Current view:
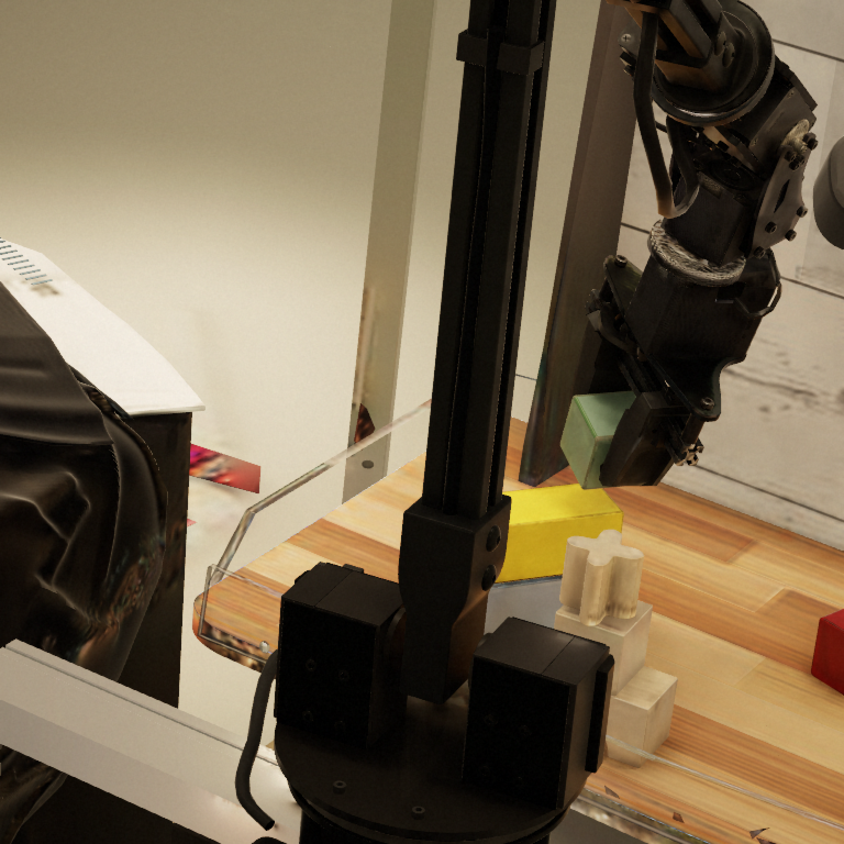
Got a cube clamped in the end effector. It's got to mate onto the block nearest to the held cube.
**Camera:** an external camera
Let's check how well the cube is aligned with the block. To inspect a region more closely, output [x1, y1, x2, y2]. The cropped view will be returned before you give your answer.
[390, 250, 800, 660]
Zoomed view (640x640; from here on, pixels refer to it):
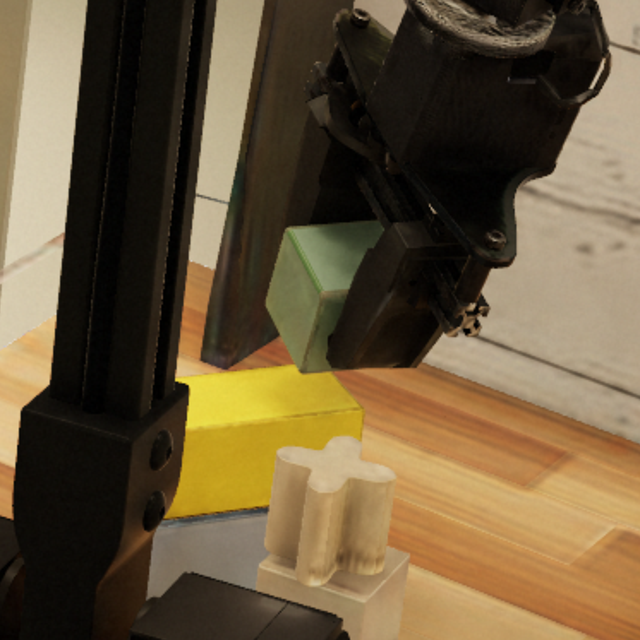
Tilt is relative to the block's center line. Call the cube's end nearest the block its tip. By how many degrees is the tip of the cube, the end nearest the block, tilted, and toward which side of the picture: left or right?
6° to the left
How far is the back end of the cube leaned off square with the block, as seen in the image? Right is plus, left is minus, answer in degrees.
6°
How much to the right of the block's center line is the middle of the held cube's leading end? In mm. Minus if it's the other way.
20.9
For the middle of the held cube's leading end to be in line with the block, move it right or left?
left
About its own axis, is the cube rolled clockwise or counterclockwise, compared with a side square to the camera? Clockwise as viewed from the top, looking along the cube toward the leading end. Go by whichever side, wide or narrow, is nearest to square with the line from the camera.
counterclockwise
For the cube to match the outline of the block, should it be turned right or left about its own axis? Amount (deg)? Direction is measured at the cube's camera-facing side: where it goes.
right, 2 degrees
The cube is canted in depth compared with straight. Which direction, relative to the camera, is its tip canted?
Away from the camera
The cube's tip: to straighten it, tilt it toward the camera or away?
Toward, by 13°.
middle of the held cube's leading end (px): (331, 336)
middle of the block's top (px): (245, 395)
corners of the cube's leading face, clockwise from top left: (262, 304), (361, 296), (399, 368), (299, 378)
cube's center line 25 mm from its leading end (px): (351, 267)
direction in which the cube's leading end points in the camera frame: [-0.17, 0.74, 0.64]
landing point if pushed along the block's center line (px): (321, 405)
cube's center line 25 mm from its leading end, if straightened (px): (342, 254)
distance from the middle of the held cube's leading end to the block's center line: 20.9 mm
